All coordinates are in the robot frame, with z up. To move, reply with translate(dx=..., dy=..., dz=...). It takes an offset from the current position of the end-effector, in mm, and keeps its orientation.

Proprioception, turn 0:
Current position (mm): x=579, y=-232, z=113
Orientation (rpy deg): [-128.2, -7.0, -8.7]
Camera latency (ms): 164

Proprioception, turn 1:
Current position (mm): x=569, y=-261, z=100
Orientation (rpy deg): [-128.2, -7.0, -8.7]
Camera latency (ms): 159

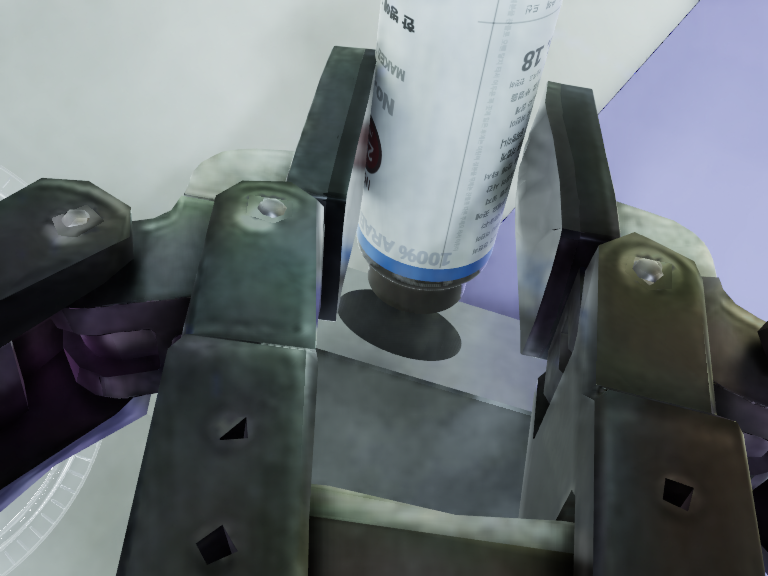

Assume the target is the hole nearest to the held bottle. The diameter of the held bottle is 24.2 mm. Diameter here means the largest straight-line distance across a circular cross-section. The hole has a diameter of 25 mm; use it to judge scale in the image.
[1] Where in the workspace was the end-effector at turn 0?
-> x=579, y=-232, z=113
